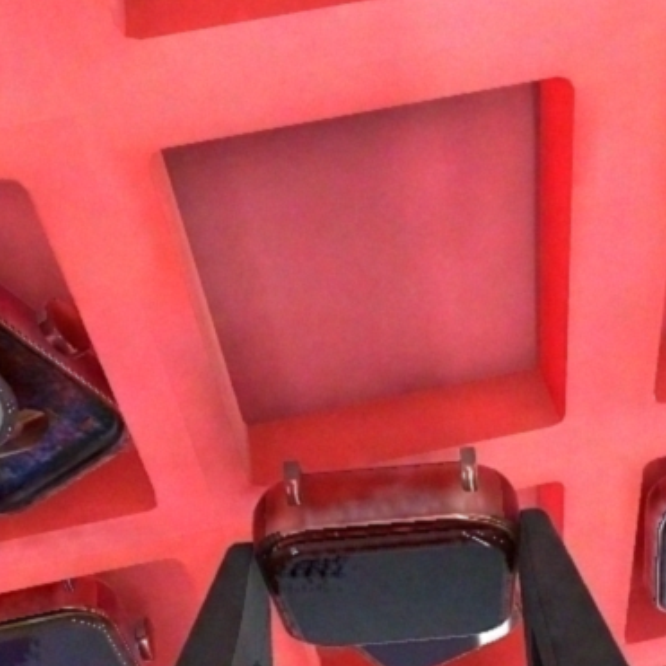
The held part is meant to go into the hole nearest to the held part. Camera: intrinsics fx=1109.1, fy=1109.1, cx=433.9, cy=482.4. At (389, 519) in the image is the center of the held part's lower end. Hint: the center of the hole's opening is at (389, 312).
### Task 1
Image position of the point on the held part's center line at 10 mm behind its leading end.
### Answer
(393, 581)
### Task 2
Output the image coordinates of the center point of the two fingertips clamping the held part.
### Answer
(389, 547)
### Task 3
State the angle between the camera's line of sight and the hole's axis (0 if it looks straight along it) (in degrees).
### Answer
42 degrees
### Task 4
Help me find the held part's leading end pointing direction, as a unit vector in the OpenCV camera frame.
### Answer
[-0.08, -0.88, 0.46]
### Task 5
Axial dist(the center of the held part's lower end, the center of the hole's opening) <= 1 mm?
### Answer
no
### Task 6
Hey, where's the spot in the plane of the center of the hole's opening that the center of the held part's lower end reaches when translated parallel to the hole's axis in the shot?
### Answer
(363, 406)
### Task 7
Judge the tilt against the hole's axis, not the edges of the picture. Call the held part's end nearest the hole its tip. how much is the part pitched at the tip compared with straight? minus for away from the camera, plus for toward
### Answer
+12°
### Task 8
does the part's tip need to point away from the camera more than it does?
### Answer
yes
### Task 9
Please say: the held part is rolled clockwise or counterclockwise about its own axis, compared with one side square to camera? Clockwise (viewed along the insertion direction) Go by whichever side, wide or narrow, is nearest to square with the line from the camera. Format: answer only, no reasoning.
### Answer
counterclockwise
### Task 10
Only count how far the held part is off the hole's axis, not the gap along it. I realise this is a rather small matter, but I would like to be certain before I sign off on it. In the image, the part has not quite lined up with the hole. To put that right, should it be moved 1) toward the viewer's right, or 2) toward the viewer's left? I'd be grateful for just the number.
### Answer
1
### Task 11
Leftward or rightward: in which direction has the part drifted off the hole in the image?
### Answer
Leftward
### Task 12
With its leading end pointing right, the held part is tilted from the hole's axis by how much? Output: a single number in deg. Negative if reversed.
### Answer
9
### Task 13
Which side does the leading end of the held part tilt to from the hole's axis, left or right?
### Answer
right
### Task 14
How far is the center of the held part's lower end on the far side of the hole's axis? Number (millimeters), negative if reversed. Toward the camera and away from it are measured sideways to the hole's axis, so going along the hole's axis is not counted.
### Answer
17.9
